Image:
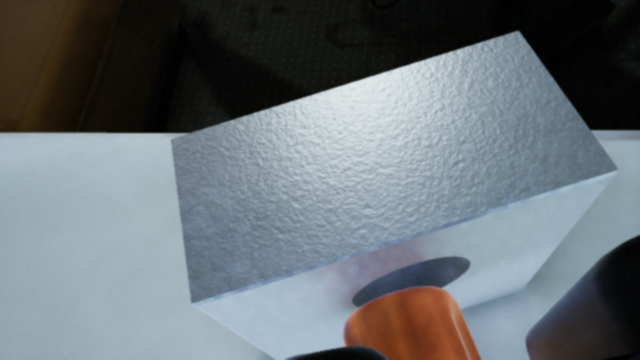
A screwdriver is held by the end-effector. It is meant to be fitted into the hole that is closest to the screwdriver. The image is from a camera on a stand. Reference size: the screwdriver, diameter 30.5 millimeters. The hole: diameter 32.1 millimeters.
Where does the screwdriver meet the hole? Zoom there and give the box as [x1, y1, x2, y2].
[250, 50, 560, 360]
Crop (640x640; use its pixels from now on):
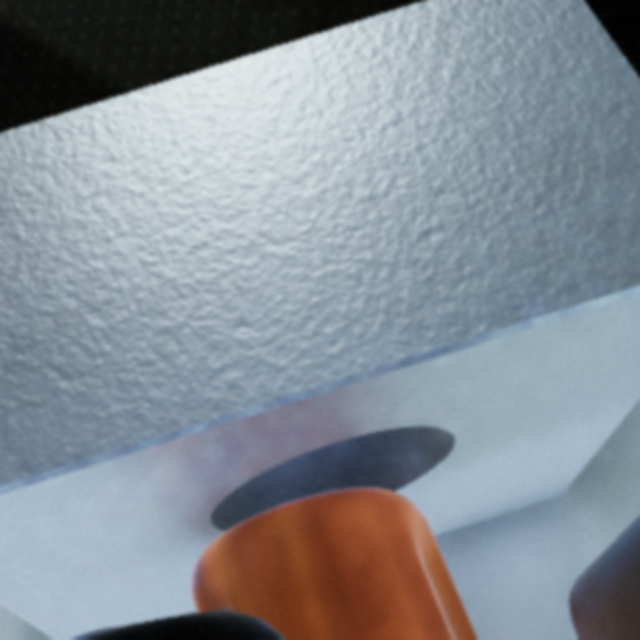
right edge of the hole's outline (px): (455, 441)

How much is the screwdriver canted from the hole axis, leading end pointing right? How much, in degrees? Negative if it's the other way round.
0

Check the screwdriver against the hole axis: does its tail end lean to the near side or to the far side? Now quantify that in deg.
1 deg to the near side

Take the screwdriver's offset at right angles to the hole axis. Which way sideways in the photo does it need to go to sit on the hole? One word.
right
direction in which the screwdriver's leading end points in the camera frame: [-0.26, -0.82, 0.52]
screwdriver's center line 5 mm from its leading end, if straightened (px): (310, 564)
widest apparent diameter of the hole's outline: 258 px
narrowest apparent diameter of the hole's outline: 68 px
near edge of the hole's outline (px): (322, 446)

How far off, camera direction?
1.9 mm too far from the camera.

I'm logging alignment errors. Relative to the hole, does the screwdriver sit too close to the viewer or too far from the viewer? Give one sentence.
It sits too far from the viewer.
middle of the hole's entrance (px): (332, 484)
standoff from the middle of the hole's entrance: 2.9 mm
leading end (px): (296, 525)
